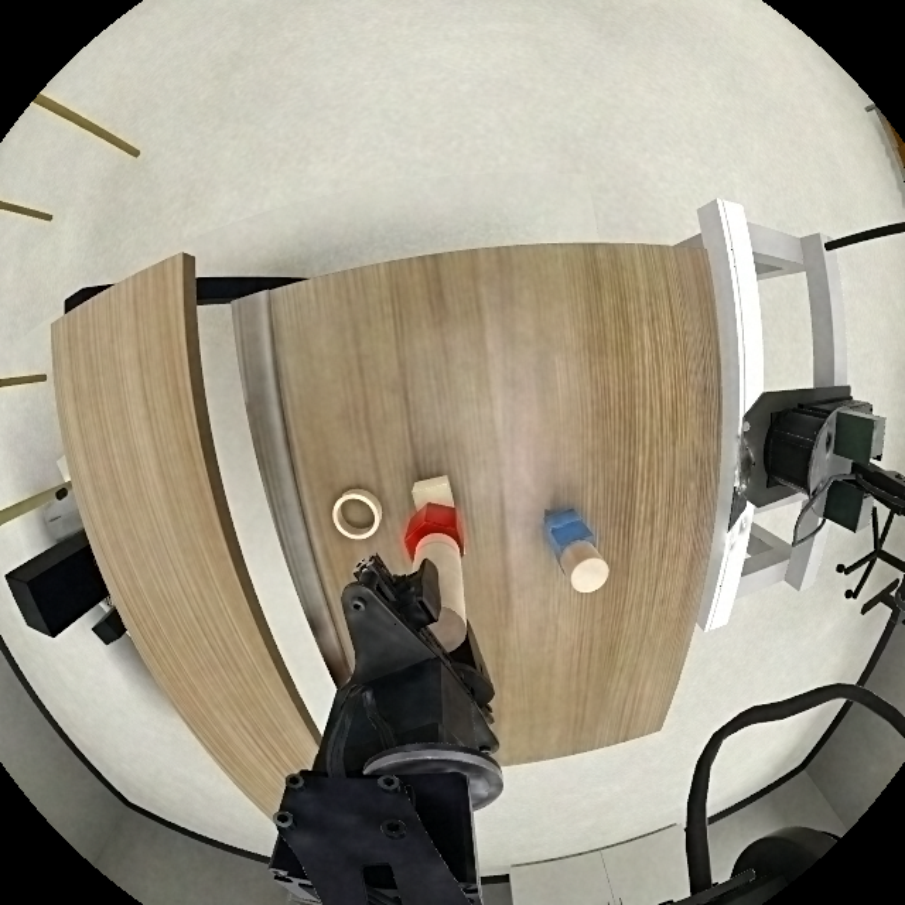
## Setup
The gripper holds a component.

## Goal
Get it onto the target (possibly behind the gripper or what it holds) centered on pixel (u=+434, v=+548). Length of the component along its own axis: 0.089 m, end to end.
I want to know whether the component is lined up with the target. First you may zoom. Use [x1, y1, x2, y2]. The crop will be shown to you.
[330, 480, 520, 670]
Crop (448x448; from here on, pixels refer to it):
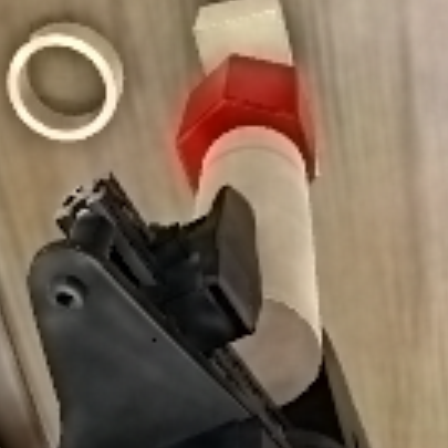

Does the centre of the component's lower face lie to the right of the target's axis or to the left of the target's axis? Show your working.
Leading end at (254, 173), target at (246, 162)
Gap along the axis ≈ 7.5 mm
Pushed straight on, it lands at (254, 161)
Its miss has a component of 8.8 px right
Scale that way ≈ 3.44 px/mm
Offset = 8.8 / 3.44 = 2.6 mm
So: right

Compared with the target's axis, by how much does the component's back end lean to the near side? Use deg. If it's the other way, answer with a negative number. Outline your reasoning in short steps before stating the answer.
Leading end at (254, 173)
50 mm back along its center line: (249, 258)
If it were straight, that would be at (249, 270)
The difference has a component of 11.5 px to the near side
At about 3.52 px/mm, that's 11.5 / 3.52 = 3.3 mm
Its back end leans asin(3.3 / 50) = 4° that way, so its leading end points to the far side
So: 4
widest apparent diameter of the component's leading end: 103 px
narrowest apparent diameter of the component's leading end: 94 px
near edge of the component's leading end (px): (257, 125)
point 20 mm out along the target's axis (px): (243, 194)
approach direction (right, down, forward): [-0.01, -0.21, 0.98]
